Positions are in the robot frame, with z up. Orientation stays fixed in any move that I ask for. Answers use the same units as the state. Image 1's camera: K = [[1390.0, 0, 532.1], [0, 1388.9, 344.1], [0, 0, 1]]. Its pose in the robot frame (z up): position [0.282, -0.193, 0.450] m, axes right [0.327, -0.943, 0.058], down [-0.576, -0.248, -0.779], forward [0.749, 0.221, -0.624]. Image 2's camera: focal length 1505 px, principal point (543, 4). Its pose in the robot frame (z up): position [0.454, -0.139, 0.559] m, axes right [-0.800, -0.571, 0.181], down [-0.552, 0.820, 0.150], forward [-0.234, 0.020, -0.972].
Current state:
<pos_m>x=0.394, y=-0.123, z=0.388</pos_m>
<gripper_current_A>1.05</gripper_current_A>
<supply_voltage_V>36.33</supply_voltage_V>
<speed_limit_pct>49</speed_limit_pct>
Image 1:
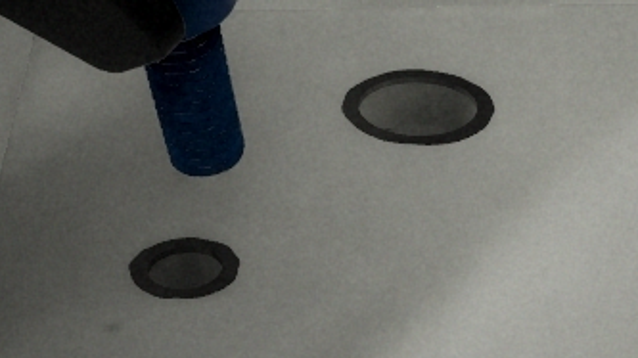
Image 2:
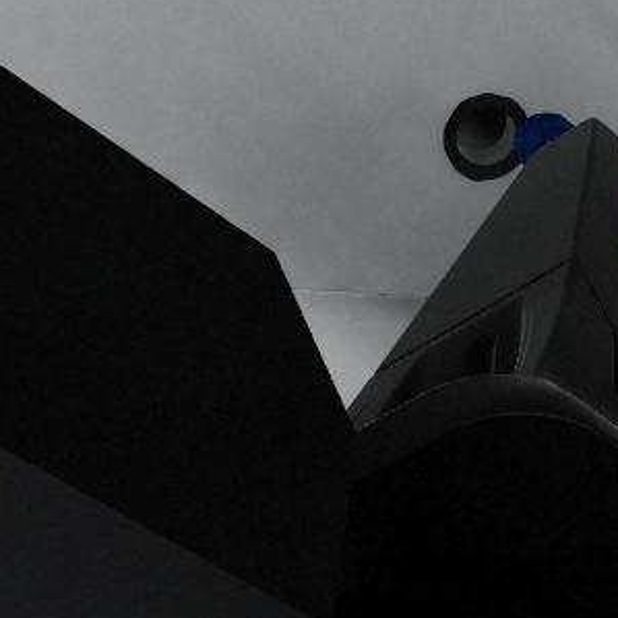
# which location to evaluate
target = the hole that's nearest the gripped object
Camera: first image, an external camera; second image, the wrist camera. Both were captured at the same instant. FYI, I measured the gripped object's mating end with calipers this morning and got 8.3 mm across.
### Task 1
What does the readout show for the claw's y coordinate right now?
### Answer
-0.123
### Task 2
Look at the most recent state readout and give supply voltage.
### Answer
36.33 V
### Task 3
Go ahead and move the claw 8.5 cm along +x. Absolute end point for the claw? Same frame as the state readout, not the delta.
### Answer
x=0.479, y=-0.123, z=0.388
